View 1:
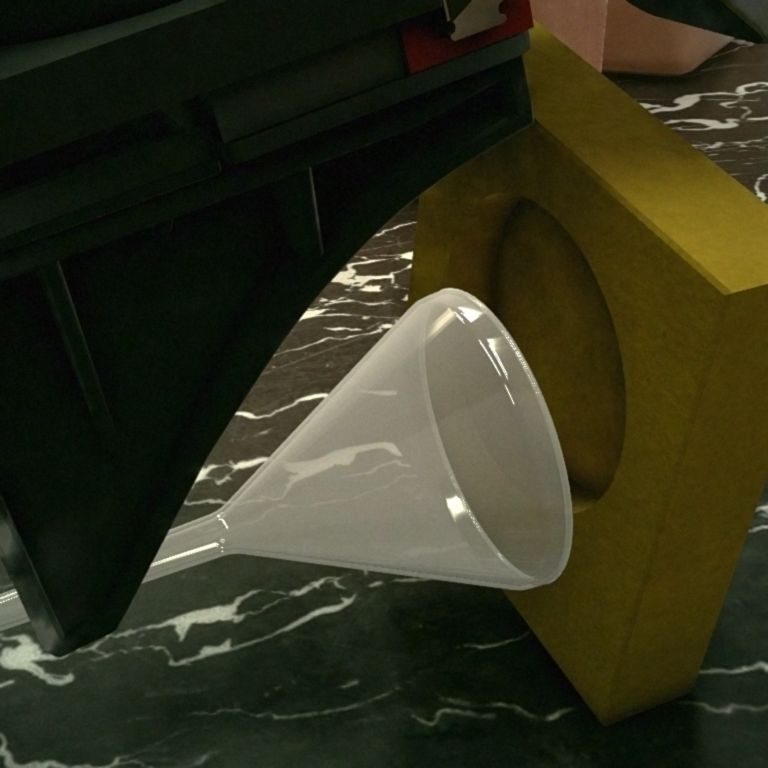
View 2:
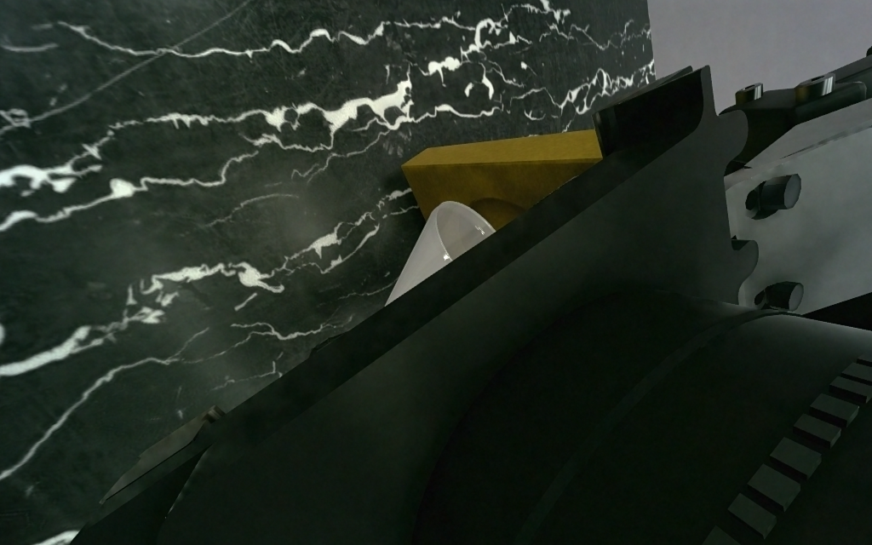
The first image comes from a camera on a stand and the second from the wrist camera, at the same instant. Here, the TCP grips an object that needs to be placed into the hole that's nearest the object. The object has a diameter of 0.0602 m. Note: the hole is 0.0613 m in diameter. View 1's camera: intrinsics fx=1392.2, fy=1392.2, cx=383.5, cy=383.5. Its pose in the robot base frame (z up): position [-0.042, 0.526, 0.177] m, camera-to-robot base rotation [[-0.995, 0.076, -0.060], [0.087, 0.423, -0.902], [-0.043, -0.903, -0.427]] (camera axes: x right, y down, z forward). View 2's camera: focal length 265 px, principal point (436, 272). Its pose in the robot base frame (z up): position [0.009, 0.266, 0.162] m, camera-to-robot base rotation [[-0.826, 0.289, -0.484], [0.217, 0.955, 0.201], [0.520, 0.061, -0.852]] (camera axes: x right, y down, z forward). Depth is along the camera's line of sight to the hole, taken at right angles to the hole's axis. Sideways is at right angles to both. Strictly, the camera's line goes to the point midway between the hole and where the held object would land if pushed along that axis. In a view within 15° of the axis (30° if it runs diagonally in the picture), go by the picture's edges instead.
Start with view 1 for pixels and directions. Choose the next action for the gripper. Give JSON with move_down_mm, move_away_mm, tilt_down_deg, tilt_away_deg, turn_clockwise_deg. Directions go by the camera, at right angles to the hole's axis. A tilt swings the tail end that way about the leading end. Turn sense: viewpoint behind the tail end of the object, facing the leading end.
{"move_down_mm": -13.1, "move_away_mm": -13.1, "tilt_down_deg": -4, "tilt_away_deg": -6, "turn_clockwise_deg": 0}
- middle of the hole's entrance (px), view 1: (527, 355)
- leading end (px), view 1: (492, 436)
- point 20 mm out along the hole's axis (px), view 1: (434, 379)
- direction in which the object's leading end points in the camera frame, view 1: [0.90, -0.30, 0.31]
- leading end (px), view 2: (472, 252)
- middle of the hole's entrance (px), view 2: (506, 253)
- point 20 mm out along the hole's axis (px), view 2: (481, 280)
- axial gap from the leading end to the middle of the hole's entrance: 5.0 mm
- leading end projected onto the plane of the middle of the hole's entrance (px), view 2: (478, 246)
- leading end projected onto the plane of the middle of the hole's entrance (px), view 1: (514, 430)
